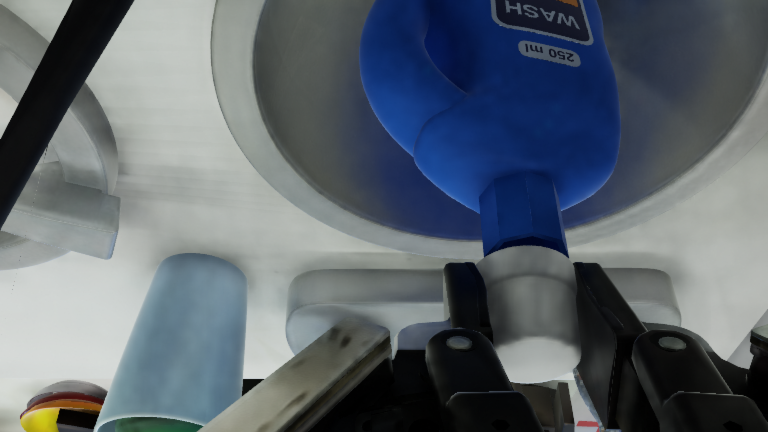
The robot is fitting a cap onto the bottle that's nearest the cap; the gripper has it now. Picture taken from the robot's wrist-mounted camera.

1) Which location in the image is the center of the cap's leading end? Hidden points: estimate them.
x=521, y=277

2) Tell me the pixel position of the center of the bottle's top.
x=526, y=257

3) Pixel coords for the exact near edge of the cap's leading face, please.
x=516, y=245

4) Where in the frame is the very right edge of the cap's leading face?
x=575, y=271

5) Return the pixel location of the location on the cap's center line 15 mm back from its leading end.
x=528, y=331

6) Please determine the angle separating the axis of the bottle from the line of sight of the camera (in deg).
55°

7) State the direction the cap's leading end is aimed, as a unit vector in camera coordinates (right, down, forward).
[0.02, -0.76, 0.65]

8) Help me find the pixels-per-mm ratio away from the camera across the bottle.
2.4

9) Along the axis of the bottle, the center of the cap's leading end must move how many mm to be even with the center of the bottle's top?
2.7 mm

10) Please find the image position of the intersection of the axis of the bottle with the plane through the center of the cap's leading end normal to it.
x=527, y=267

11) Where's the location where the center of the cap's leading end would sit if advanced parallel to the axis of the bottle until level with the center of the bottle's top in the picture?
x=520, y=268

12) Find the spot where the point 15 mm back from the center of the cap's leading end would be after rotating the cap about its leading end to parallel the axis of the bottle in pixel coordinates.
x=528, y=332

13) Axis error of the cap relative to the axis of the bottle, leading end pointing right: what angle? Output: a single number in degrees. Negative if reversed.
0

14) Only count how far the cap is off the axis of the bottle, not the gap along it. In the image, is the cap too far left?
Yes

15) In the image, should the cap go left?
No

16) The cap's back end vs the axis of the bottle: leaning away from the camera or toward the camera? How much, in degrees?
Toward, 2°

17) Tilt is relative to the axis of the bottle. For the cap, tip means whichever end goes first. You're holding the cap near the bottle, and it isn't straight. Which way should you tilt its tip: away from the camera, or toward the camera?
toward

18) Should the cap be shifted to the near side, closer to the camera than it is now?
Yes
